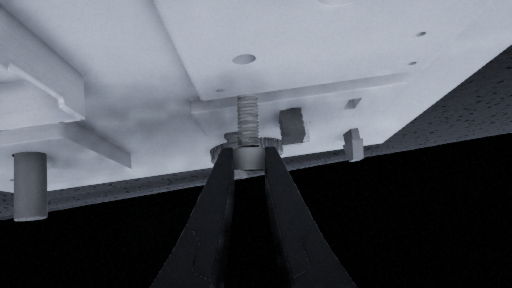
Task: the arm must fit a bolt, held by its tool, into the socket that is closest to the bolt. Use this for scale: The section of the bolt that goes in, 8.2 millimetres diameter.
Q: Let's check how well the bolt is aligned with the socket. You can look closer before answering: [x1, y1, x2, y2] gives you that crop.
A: [170, 20, 350, 200]
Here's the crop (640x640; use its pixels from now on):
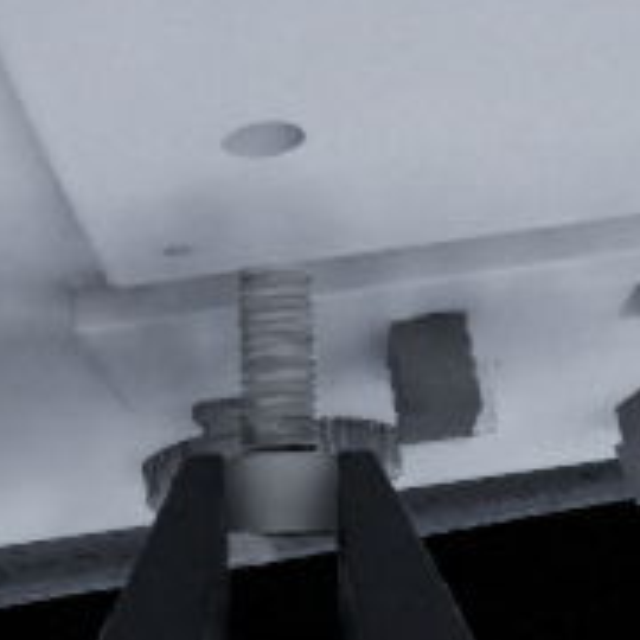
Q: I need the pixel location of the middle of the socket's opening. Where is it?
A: (263, 142)
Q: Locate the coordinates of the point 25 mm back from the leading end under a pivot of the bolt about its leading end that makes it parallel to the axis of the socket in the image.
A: (307, 499)
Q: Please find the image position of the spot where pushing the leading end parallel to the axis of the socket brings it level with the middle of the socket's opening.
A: (256, 146)
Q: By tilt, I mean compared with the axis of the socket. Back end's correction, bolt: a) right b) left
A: a
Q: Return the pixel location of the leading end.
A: (275, 273)
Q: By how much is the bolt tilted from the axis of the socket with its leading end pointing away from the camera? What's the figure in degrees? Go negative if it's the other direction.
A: -5.6
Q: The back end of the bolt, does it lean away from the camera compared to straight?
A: Yes
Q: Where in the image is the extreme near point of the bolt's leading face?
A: (273, 263)
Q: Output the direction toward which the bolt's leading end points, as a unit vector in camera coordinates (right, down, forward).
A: [-0.03, -0.99, 0.13]
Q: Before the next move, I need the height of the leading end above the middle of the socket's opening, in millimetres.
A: 14.9 mm
